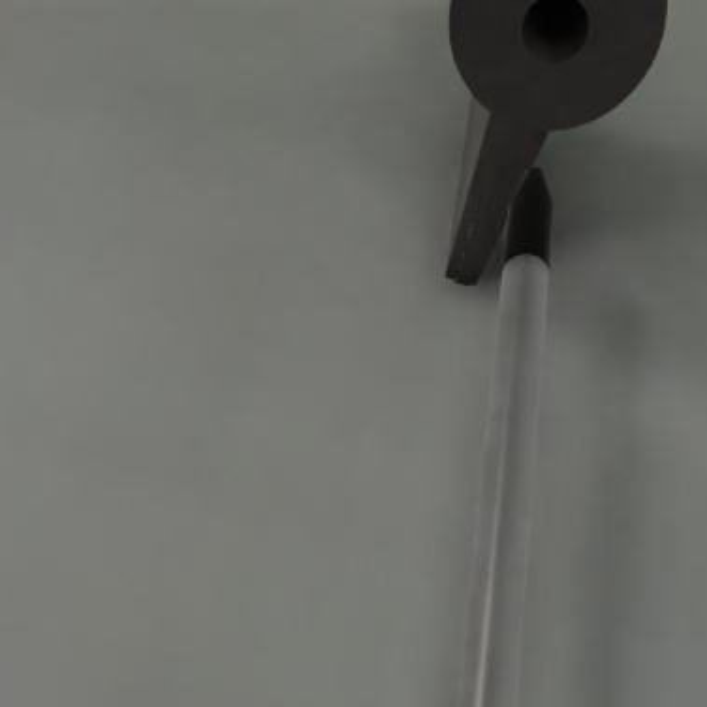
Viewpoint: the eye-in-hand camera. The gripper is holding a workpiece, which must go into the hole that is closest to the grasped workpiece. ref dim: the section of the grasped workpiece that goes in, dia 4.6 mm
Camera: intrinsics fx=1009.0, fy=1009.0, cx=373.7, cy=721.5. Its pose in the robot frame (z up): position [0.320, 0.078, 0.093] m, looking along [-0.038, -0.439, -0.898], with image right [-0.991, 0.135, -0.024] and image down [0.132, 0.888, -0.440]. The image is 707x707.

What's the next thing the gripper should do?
Shift the workpiece 7 mm toward the camera. Then push it straight in.
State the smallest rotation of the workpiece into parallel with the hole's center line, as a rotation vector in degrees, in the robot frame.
[-1, 0, 0]
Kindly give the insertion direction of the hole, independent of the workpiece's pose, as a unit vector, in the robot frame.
[-0.27, -0.96, 0.00]
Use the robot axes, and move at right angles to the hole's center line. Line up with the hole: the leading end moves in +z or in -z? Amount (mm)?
7 mm +z
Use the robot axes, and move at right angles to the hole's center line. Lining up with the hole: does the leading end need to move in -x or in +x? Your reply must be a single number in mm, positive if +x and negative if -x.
0
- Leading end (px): (534, 172)
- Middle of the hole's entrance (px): (555, 28)
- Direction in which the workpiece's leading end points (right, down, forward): [0.13, -0.89, 0.44]
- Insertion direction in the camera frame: [0.13, -0.89, 0.43]
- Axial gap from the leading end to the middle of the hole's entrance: 12 mm
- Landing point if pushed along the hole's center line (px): (541, 99)
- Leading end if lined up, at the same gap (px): (548, 103)
